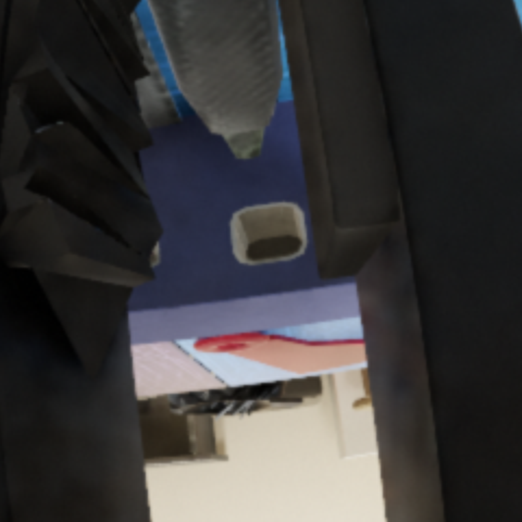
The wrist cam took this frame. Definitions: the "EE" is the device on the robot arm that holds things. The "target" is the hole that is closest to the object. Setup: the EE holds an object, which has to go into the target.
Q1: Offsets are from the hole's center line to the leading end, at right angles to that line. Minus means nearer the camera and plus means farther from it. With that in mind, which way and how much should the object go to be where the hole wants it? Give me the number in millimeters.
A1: -8.3 mm

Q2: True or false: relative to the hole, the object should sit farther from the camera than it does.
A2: False
